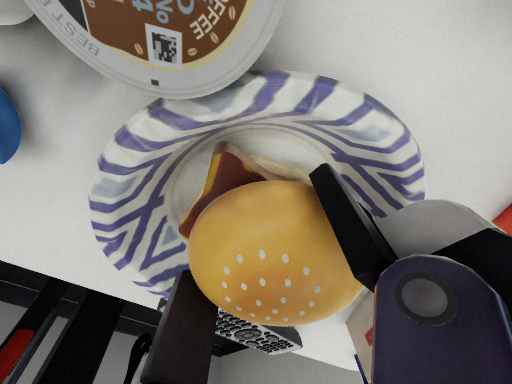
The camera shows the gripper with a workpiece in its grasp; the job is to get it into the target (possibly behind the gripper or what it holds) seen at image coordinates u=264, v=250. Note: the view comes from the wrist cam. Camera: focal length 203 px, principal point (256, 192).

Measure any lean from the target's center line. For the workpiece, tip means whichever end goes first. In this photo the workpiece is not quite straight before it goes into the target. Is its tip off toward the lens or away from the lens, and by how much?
Away from the lens, 10.9°

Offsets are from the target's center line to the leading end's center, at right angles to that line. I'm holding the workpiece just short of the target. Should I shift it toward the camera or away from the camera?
I should shift it away from the camera.

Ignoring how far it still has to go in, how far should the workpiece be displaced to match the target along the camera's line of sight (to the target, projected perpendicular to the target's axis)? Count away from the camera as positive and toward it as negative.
+9 mm

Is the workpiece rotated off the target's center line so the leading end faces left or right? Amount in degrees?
Right, 7.0 deg

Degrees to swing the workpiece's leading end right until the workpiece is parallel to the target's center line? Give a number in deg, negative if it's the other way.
-7.0
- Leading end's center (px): (275, 254)
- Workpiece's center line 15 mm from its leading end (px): (276, 285)
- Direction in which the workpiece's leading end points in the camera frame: [0.07, -0.48, 0.88]
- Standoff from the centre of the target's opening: 0.009 m
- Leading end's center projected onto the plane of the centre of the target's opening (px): (272, 237)
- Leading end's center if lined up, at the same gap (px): (266, 267)
